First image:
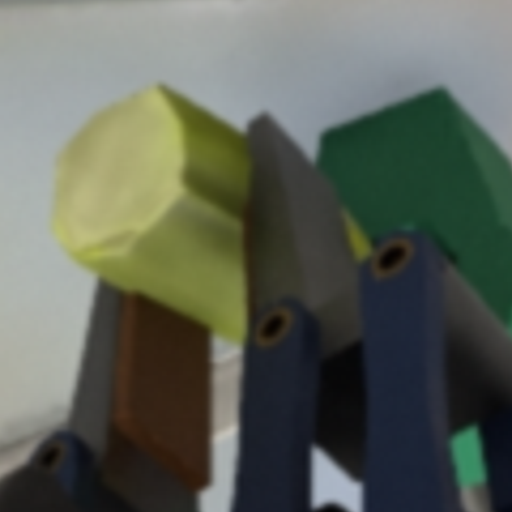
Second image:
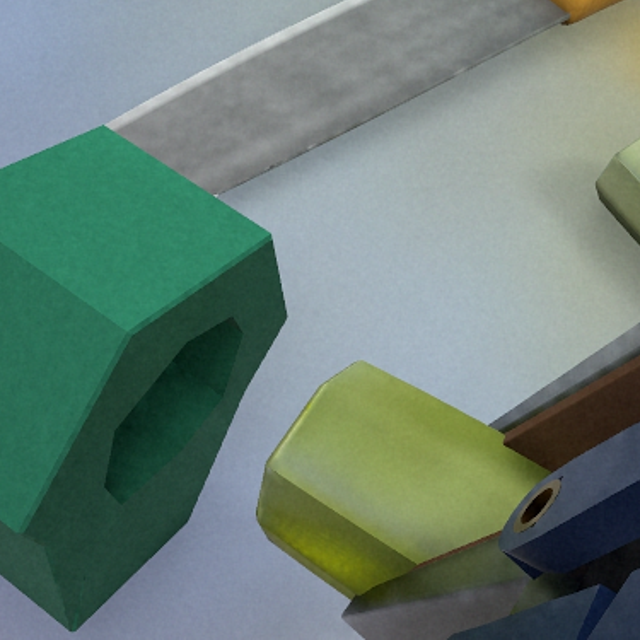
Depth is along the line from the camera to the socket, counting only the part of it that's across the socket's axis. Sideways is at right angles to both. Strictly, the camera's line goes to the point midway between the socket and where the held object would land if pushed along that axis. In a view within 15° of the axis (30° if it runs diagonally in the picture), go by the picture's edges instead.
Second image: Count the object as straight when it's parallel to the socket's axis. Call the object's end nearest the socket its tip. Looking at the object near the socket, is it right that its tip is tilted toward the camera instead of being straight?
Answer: No

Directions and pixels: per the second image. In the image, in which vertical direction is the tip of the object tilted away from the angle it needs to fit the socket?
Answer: Down

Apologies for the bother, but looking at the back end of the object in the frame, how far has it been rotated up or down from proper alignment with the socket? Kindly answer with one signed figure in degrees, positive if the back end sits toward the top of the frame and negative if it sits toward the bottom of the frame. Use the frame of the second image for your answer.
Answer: +2°

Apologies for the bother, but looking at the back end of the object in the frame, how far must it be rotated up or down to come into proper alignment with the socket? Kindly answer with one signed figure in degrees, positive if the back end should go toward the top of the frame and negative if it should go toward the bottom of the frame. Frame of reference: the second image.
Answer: -2°

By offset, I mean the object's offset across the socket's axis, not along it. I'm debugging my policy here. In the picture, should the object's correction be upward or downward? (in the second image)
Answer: Downward

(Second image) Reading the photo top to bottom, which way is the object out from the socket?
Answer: Toward the top

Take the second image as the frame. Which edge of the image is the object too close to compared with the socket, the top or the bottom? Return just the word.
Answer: top
